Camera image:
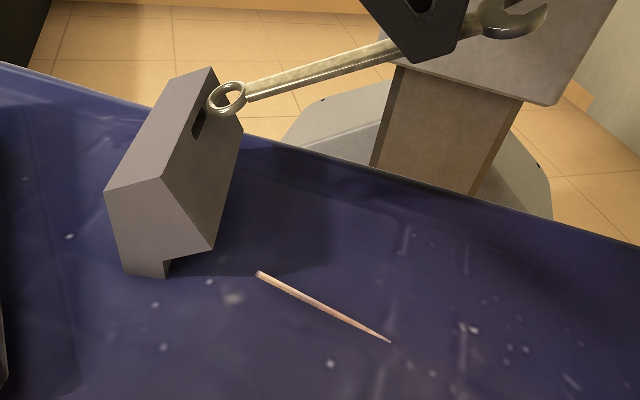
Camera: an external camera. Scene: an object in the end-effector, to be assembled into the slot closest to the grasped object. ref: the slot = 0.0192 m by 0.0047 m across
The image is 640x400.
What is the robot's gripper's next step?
Turn the object 13° clockwise, as seen from its rear end. Shift the object 5.5 mm down in the image and 7.3 mm towards the camera. Then slide it straight in.

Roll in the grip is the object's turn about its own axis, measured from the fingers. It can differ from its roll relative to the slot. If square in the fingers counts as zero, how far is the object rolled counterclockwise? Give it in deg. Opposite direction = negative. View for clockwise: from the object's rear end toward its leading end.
13

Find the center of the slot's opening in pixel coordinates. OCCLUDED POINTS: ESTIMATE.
(199, 123)

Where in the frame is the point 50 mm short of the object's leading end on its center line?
(328, 67)

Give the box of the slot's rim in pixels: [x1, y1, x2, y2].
[191, 107, 206, 139]

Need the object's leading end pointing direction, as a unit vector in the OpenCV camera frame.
[-0.95, 0.22, 0.23]

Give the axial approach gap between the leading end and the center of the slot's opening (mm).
2.3 mm

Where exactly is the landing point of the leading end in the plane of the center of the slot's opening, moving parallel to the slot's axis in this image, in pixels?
(201, 106)

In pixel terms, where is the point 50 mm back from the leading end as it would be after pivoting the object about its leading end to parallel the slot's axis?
(328, 68)
